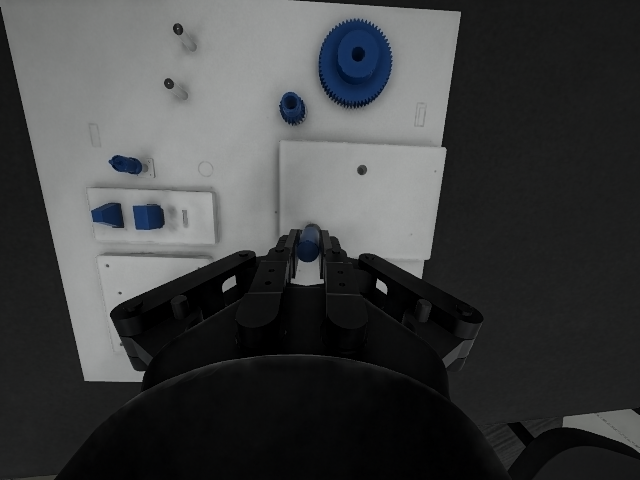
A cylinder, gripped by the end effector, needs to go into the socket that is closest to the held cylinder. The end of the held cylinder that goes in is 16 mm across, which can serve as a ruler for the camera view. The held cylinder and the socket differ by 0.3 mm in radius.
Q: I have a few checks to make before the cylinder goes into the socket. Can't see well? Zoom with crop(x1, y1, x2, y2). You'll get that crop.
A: crop(260, 180, 360, 280)
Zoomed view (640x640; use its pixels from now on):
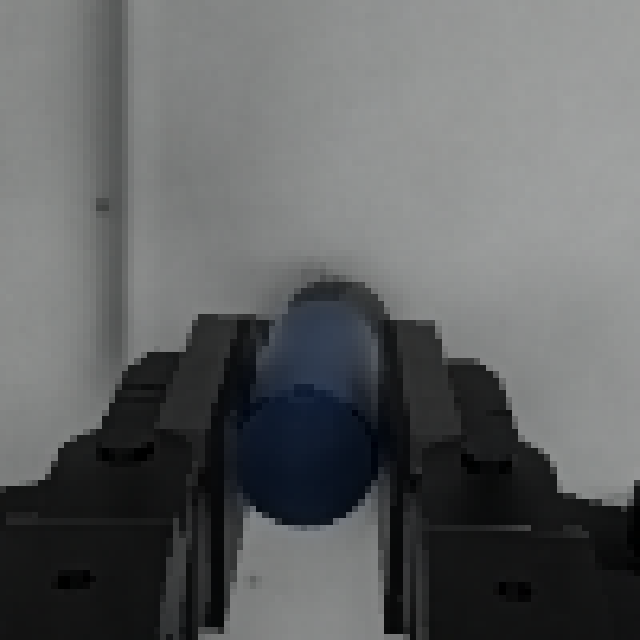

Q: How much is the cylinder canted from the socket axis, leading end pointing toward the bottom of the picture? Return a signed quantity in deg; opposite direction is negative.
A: -3

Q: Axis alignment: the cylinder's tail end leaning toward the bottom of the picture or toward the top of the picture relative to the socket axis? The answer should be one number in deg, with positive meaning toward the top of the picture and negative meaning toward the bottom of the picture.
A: -3

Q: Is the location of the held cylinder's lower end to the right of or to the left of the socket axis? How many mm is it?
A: Left, 1.8 mm

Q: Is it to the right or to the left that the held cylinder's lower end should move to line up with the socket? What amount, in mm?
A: Right, 1.8 mm

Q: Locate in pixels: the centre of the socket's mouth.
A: (335, 334)

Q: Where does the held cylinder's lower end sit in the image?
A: (322, 352)

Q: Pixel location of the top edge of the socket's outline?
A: (335, 278)

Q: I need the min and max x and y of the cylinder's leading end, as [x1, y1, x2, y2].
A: [267, 298, 377, 405]

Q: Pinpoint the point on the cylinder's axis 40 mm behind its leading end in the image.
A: (310, 433)

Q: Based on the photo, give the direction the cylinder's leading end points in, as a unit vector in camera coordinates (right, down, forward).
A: [-0.01, -0.26, 0.97]

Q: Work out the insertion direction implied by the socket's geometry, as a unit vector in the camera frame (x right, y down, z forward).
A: [-0.02, -0.20, 0.98]

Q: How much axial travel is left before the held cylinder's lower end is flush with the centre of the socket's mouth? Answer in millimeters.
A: Can't tell exactly from nearly end-on: about 4 to 25 mm. A side view would settle it.

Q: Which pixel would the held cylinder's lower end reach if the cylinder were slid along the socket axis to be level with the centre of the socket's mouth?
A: (323, 343)

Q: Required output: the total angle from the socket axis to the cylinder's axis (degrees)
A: 3°
